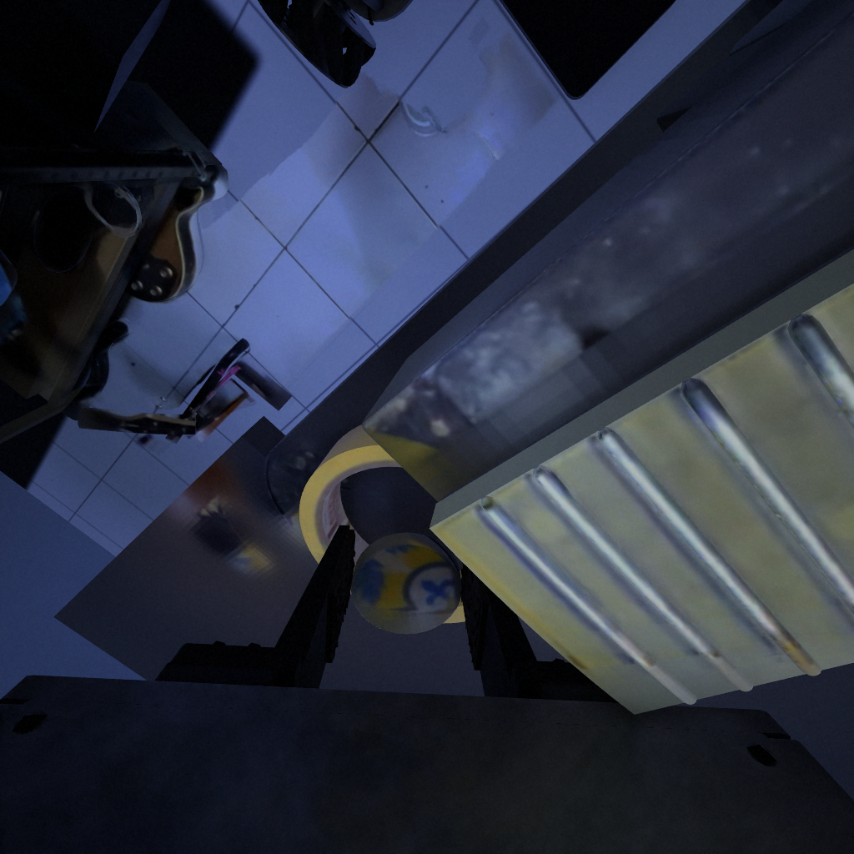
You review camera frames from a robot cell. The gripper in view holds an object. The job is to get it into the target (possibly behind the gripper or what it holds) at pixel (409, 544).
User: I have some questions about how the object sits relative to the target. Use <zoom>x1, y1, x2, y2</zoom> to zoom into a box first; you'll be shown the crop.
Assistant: <zoom>240, 460, 550, 770</zoom>
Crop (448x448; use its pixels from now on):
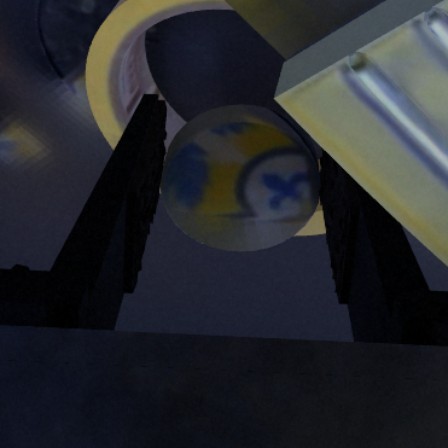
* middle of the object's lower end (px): (241, 165)
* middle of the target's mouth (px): (245, 122)
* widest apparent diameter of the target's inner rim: 279 px
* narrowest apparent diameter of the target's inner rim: 191 px
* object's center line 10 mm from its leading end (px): (240, 189)
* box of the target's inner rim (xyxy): [117, 9, 385, 215]
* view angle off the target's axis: 48.1°
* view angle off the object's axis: 38.8°
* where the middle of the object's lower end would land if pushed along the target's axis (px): (249, 142)
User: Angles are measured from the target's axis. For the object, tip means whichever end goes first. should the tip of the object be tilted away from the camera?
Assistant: no
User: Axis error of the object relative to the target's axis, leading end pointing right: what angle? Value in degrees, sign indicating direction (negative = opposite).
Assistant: -10.7
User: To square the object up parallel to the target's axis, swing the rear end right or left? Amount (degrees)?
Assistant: left, 10.7°
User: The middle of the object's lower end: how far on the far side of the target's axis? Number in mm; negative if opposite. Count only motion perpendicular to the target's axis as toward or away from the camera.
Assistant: +7.3
